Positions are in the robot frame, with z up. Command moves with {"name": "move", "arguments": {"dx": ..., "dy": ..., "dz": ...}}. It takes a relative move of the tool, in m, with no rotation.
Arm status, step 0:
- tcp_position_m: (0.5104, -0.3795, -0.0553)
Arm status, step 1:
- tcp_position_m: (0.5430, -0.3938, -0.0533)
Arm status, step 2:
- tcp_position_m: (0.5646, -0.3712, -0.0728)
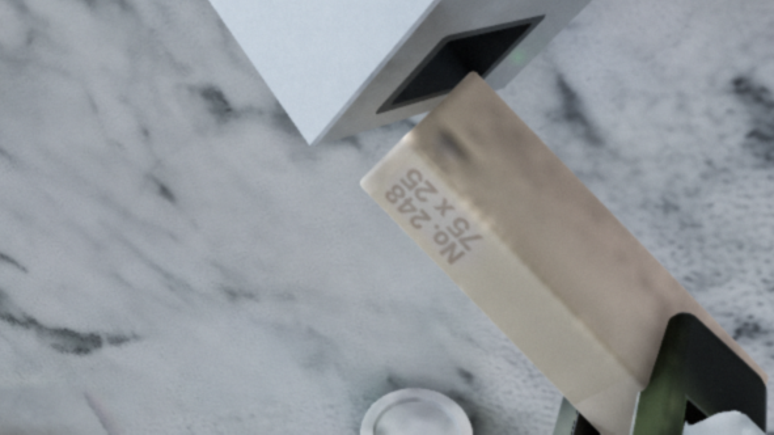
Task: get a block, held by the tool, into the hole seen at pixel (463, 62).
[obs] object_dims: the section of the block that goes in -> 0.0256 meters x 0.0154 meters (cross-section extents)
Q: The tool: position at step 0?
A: (0.5104, -0.3795, -0.0553)
